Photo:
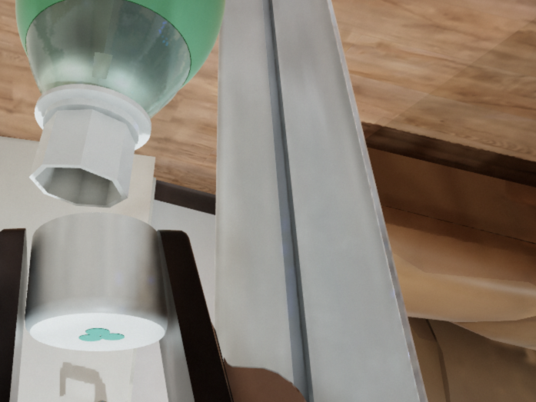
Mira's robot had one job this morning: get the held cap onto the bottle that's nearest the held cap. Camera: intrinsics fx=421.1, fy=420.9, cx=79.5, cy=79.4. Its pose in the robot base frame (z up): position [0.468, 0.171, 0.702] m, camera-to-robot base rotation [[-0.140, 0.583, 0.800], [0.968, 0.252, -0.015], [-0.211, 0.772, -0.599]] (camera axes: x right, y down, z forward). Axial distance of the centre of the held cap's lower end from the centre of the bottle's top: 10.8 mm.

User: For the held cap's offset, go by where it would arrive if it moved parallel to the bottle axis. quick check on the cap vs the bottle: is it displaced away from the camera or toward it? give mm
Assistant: away from the camera, 3.7 mm

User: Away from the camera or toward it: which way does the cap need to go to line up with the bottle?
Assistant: toward

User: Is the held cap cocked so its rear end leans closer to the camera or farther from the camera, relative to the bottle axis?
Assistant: closer

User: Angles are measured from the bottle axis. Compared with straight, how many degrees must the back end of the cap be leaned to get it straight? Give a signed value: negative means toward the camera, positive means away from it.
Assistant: +8.1°

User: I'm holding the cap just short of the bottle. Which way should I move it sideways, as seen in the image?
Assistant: Left.

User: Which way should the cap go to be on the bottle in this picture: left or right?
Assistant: left

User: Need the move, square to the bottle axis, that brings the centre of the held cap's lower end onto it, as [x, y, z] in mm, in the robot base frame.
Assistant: [-3.2, -7.1, 0.0]

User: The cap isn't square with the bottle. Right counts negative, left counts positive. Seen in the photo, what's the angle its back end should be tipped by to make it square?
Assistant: 10.9°

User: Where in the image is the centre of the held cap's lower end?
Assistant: (95, 243)

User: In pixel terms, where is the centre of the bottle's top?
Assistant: (78, 187)

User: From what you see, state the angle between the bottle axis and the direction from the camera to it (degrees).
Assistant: 67.2°

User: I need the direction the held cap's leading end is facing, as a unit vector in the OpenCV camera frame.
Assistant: [0.01, -0.71, 0.71]

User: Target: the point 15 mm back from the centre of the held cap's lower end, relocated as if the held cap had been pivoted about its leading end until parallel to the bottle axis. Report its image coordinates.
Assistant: (82, 313)

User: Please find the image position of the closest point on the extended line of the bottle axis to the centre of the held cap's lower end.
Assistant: (68, 231)

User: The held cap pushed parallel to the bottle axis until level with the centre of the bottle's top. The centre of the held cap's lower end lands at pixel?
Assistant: (103, 199)

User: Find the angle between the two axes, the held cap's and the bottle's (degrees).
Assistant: 13.5°
